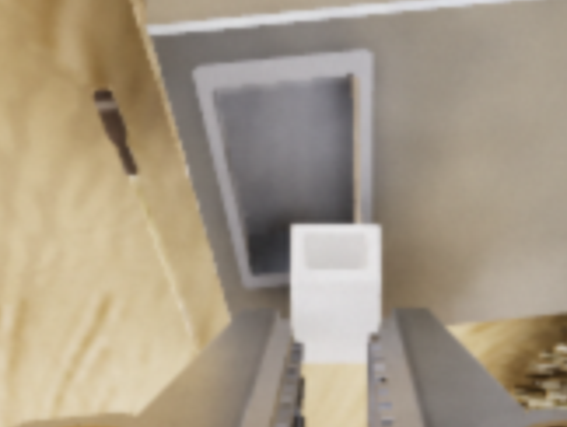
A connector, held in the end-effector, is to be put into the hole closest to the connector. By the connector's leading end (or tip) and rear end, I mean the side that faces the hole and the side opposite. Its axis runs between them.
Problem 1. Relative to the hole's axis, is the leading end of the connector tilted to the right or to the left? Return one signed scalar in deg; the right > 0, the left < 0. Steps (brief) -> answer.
Leading end at (335, 276)
10 mm back along its center line: (335, 351)
If it were straight, that would be at (344, 345)
The difference has a component of 9.2 px to the left
At about 8.23 px/mm, that's 9.2 / 8.23 = 1.1 mm
Its rear end leans asin(1.1 / 10) = 6° that way, so its leading end points to the right
=> 6
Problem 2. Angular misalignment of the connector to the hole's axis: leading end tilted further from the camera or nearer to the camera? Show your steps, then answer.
Leading end at (335, 276)
10 mm back along its center line: (335, 351)
If it were straight, that would be at (344, 345)
The difference has a component of 5.8 px further from the camera
At about 4.04 px/mm, that's 5.8 / 4.04 = 1.4 mm
Its rear end leans asin(1.4 / 10) = 8° that way, so its leading end points nearer to the camera
=> Nearer
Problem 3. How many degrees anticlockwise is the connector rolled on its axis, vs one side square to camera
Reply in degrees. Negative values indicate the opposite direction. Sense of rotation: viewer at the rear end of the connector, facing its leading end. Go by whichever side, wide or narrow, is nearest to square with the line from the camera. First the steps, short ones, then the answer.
Across its leading end, its midline runs from (295, 275) to (375, 276)
Square to the camera, that would run from (295, 276) to (375, 276)
So it's rolled about 0°
=> 0
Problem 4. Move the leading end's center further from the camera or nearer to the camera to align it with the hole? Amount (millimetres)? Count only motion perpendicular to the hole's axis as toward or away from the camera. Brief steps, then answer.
Leading end at (335, 276), hole at (297, 189)
Gap along the axis ≈ 2.6 mm
Pushed straight in, it lands at (333, 258)
Its miss has a component of 72.1 px further from the camera
Scale that way ≈ 5.26 px/mm
Offset = 72.1 / 5.26 = 13.7 mm
=> Nearer, 13.7 mm
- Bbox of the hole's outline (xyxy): [210, 73, 361, 276]
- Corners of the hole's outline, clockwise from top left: (210, 88), (359, 73), (361, 264), (251, 276)
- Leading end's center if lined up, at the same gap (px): (299, 209)
